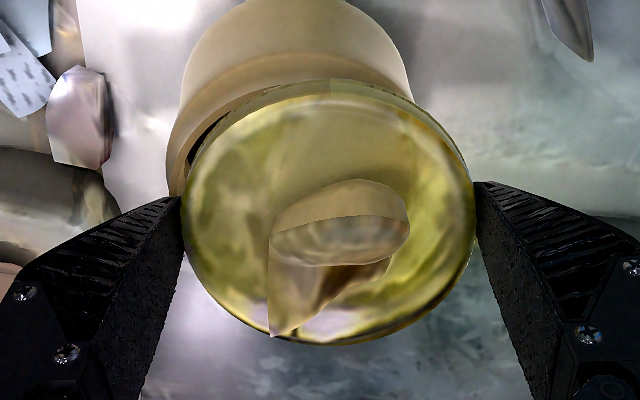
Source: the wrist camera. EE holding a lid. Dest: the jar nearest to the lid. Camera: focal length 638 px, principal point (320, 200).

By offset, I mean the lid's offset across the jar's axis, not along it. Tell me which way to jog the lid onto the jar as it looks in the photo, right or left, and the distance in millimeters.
Left, 7.4 millimeters
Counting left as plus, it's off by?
-7.4 mm
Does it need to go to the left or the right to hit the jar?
left
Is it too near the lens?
No
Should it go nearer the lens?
Yes
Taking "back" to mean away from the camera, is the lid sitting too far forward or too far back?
too far back
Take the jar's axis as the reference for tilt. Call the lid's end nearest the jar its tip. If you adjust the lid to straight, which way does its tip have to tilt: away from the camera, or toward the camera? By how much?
Toward the camera, 4 degrees
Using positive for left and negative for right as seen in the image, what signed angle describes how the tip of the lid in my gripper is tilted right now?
-3°
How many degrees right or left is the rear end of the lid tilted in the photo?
3° left.
